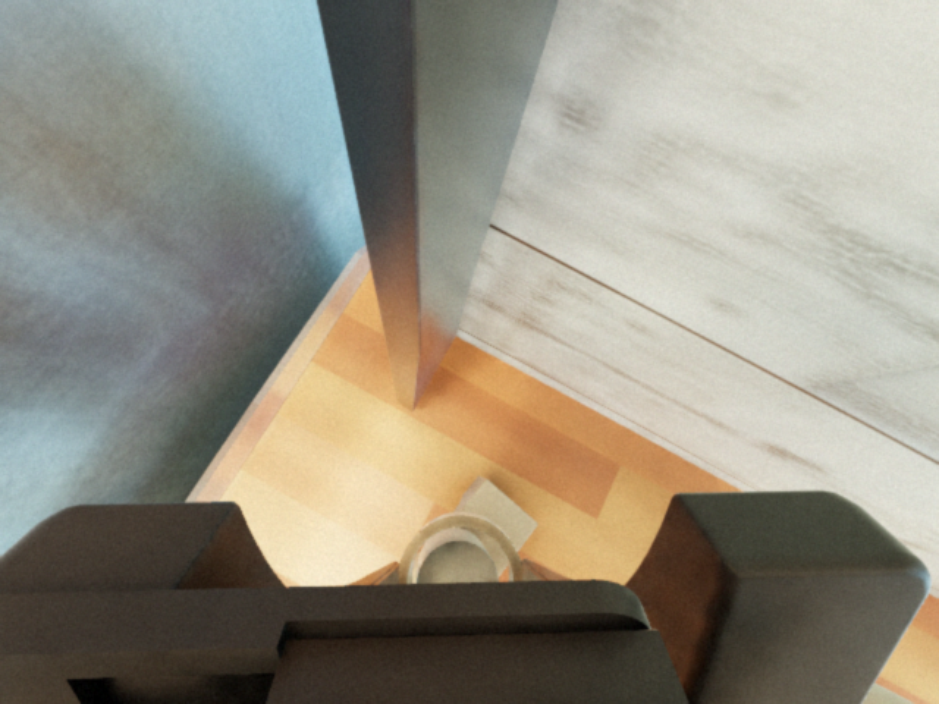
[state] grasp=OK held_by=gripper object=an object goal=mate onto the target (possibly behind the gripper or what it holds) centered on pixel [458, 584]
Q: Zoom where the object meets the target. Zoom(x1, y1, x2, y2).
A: zoom(350, 450, 580, 680)
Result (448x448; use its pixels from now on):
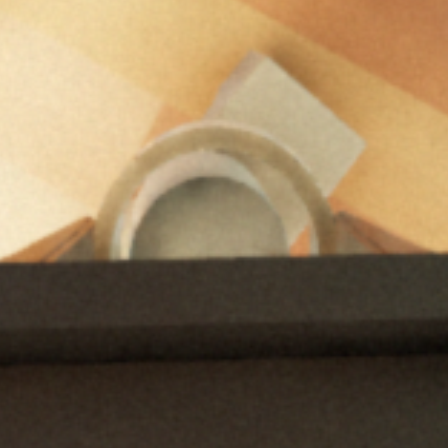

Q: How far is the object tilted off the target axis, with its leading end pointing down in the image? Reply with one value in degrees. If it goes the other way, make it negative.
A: 3

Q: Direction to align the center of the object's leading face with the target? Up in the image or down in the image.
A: Down

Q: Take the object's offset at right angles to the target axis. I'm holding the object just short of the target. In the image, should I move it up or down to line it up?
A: down

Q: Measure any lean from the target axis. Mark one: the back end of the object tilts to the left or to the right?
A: left

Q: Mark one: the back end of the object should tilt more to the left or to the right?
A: right

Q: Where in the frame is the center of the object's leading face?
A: (215, 239)

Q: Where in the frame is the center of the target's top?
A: (210, 261)

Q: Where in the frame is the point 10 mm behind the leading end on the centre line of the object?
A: (215, 252)

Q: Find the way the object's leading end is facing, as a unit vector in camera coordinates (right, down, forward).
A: [-0.02, 0.26, 0.96]

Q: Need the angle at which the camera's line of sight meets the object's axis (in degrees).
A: 11

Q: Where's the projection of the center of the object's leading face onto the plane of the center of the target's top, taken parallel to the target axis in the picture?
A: (213, 234)

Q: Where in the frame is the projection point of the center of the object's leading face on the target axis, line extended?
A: (211, 267)

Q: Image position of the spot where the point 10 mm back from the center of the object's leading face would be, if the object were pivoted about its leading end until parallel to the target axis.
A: (219, 255)
